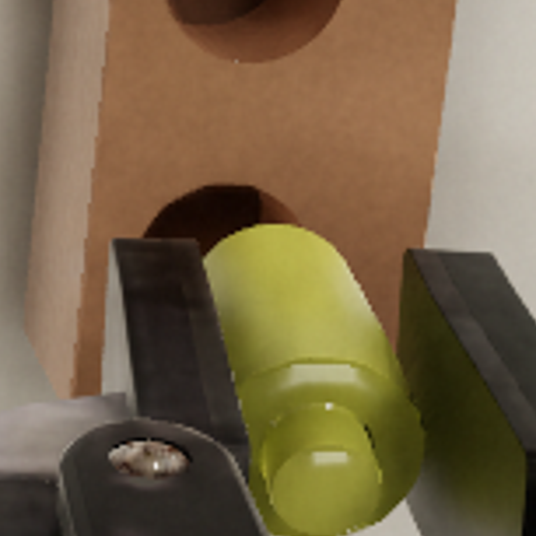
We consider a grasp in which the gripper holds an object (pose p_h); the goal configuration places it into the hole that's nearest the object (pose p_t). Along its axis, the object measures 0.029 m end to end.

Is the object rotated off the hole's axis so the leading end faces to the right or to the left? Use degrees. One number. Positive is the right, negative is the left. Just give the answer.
10

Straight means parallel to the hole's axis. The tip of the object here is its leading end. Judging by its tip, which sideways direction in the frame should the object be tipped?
Left

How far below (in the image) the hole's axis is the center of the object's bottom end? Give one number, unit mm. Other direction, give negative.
-6.6

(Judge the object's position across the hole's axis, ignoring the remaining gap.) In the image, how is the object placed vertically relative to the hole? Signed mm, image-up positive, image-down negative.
+6.6 mm
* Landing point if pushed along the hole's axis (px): [203, 216]

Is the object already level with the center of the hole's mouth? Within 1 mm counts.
No

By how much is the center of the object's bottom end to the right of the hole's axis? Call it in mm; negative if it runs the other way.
-2.3

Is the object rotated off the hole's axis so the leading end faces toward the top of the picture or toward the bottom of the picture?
Up

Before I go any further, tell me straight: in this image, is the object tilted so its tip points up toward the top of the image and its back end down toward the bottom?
Yes
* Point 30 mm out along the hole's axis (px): [322, 395]
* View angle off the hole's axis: 28 degrees
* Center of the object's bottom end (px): [271, 294]
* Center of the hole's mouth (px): [222, 274]
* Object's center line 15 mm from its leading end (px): [297, 388]
